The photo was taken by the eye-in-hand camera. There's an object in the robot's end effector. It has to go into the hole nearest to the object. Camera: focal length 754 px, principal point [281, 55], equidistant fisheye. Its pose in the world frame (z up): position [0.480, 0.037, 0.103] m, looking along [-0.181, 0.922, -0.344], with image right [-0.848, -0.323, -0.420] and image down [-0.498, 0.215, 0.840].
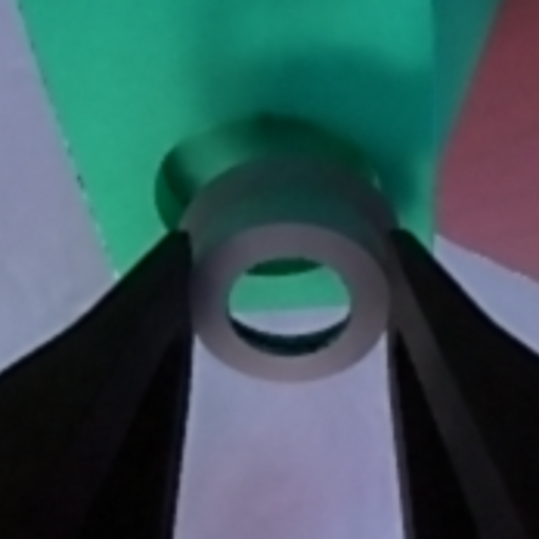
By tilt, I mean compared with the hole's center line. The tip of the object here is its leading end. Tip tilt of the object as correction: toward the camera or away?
As correction, the tip should be tilted 15.0° toward the camera.
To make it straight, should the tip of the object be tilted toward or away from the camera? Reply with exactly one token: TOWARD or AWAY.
TOWARD
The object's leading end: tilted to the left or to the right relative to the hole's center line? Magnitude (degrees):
right, 0.4 degrees
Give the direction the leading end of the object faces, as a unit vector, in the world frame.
[-0.03, 0.81, -0.59]
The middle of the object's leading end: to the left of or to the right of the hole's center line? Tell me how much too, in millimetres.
right, 4 mm
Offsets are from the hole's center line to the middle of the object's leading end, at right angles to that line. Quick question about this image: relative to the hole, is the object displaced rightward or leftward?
It's displaced rightward.
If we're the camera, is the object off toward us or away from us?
away from us
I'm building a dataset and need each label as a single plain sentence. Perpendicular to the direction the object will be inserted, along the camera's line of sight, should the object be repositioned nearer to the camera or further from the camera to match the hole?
It should be repositioned nearer to the camera.
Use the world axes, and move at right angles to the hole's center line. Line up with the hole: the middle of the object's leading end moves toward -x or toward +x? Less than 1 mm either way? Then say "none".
+x
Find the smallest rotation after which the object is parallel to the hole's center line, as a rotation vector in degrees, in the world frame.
[-13, -5, -6]
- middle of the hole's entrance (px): [267, 202]
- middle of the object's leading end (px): [289, 255]
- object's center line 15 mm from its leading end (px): [289, 308]
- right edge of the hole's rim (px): [380, 204]
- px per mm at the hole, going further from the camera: 4.2
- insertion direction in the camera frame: [0.01, -0.54, 0.84]
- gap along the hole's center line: 8 mm
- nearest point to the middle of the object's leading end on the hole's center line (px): [265, 236]
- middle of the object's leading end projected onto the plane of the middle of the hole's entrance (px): [290, 222]
